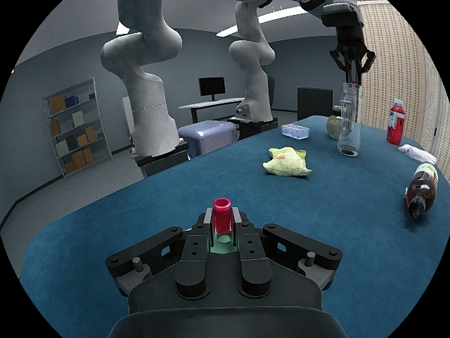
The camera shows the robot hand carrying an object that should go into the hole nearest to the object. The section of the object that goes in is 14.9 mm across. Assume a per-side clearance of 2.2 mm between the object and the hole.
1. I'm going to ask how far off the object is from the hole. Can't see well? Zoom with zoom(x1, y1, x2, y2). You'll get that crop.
zoom(160, 190, 260, 290)
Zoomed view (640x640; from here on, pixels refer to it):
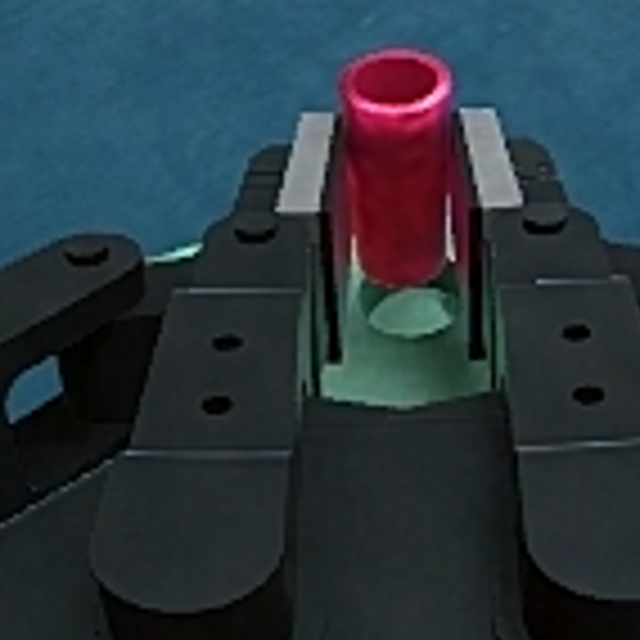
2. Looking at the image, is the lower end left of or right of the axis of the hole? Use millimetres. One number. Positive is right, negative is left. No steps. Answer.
-1.0
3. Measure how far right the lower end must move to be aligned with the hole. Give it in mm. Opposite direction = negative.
1.0
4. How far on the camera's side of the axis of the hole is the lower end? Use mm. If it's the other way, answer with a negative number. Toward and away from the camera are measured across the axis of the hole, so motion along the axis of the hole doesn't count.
4.1
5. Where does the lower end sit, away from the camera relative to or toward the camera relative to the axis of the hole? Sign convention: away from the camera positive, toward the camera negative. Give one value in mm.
-4.1
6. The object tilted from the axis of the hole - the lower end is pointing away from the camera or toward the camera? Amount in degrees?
toward, 4°
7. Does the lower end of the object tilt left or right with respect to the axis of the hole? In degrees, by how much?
left, 5°
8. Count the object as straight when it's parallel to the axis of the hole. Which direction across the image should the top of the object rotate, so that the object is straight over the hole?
Left
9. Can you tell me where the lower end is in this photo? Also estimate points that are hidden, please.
(401, 258)
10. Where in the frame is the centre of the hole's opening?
(413, 292)
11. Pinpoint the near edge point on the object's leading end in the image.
(407, 290)
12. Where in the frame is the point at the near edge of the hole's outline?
(420, 335)
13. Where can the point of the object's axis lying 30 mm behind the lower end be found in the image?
(396, 111)
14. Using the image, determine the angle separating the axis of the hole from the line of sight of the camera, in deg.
40°
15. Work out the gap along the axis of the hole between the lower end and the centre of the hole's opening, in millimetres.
13.9 mm
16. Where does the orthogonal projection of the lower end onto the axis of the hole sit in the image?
(404, 239)
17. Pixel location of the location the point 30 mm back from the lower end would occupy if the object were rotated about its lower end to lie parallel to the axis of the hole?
(379, 122)
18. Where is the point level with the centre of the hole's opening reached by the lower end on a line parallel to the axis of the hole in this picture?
(410, 310)
